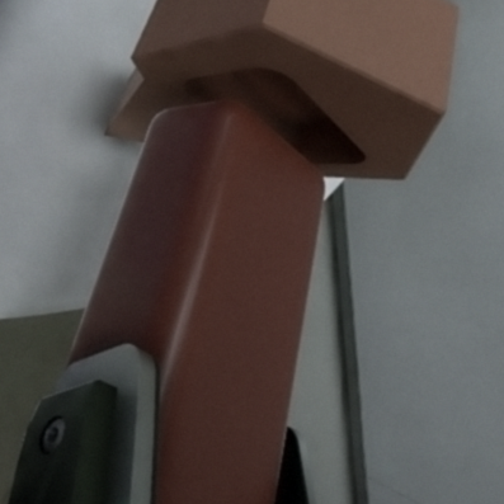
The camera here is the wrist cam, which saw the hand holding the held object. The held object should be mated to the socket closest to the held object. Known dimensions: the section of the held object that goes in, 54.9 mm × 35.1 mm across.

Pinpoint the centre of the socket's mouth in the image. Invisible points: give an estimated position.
(277, 124)
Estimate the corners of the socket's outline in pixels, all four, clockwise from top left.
(172, 82), (276, 62), (374, 164), (277, 163)
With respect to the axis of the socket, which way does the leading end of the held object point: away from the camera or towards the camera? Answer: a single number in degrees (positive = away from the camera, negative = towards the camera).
1.2
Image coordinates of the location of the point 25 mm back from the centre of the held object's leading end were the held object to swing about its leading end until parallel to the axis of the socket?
(223, 215)
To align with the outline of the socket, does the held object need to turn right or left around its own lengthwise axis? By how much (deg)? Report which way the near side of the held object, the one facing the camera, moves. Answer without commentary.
2.0° left
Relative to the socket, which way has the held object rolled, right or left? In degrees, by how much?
2.0° right
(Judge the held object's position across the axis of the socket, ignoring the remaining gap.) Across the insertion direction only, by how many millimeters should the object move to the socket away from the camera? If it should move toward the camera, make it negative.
+4 mm
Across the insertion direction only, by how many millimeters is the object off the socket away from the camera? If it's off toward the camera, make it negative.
-4 mm
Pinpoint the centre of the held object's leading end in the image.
(247, 138)
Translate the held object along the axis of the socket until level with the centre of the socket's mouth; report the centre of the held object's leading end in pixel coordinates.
(254, 113)
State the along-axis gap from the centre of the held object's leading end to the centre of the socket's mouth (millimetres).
9
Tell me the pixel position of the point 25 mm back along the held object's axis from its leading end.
(227, 216)
